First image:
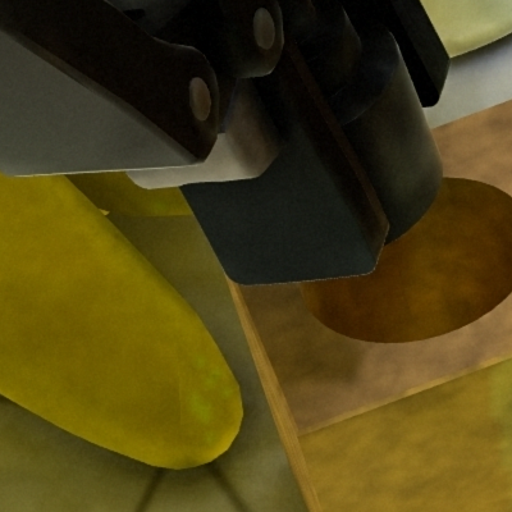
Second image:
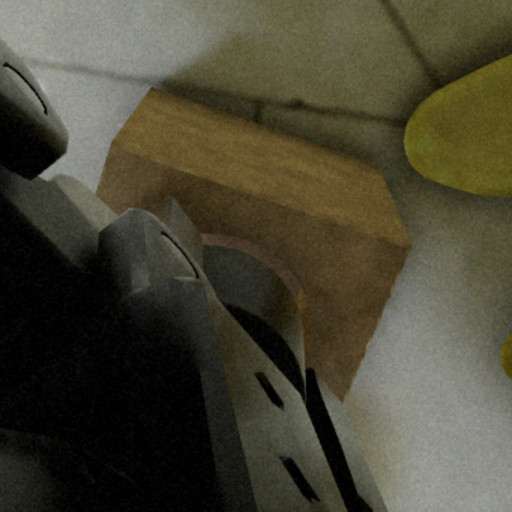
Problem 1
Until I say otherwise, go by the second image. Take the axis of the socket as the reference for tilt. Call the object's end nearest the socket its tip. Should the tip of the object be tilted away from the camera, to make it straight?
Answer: No
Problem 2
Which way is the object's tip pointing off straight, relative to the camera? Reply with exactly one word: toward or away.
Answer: away
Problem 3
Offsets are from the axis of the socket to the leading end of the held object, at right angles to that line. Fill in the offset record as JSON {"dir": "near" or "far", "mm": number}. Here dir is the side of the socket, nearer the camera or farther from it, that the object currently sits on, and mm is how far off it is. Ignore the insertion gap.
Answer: {"dir": "near", "mm": 6.6}
